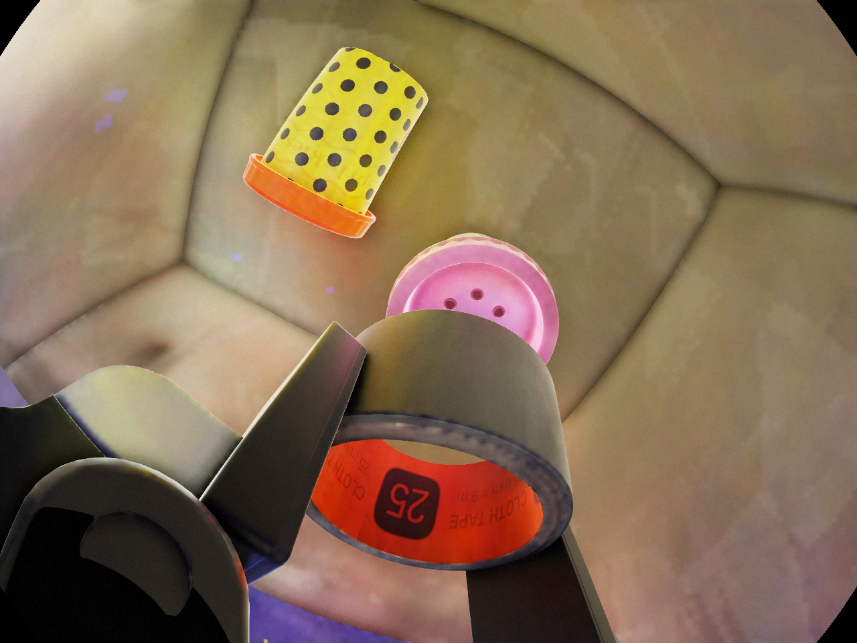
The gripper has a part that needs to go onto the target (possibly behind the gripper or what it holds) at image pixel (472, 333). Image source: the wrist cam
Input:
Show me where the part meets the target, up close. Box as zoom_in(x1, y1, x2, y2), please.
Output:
zoom_in(240, 140, 650, 550)
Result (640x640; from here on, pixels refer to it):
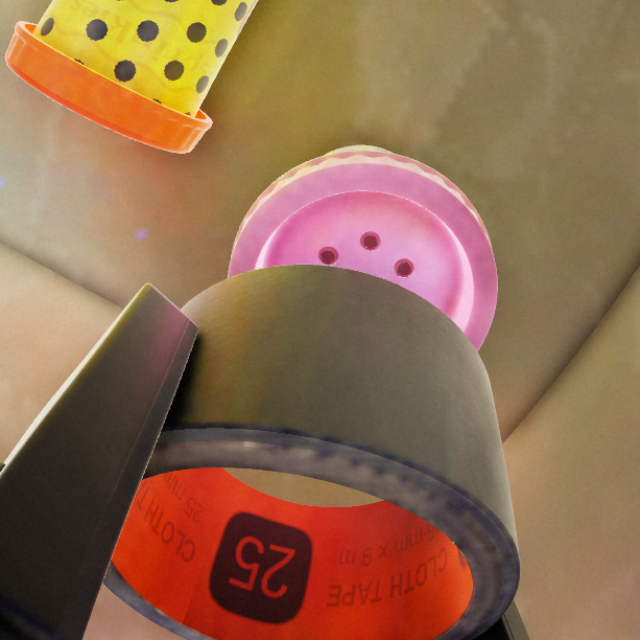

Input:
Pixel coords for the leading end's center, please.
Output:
(316, 418)

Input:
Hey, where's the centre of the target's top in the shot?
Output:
(362, 302)

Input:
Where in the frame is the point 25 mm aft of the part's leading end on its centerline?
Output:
(281, 582)

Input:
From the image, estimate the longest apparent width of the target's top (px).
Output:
273 px

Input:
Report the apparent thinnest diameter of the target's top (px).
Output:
246 px

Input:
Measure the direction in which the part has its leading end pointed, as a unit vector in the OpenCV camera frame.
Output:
[0.17, -0.47, 0.87]

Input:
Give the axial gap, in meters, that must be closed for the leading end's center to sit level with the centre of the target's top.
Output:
0.0308 m

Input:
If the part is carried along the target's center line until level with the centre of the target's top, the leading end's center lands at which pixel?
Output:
(329, 311)

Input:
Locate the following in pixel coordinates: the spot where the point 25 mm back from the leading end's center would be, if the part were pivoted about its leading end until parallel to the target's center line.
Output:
(296, 575)

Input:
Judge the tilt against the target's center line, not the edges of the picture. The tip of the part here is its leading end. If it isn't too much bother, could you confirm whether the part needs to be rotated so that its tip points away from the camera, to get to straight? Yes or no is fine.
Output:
Yes

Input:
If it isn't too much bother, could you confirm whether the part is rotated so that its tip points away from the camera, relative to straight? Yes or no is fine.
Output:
No

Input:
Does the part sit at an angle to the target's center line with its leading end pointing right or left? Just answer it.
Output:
right

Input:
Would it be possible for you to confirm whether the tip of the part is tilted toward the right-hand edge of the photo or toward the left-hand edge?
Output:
It is tilted toward the right-hand edge.

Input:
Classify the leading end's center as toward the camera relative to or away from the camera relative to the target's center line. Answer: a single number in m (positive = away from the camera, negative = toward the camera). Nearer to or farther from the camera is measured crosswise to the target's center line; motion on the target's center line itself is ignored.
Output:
+0.0020

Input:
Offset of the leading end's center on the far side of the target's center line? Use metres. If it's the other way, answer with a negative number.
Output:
+0.0020

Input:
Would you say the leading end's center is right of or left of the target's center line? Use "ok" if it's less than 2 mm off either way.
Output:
left

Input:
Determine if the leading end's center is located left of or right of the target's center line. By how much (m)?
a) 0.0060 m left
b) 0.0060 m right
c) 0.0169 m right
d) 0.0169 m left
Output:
a

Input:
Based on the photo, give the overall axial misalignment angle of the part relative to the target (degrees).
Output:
5°
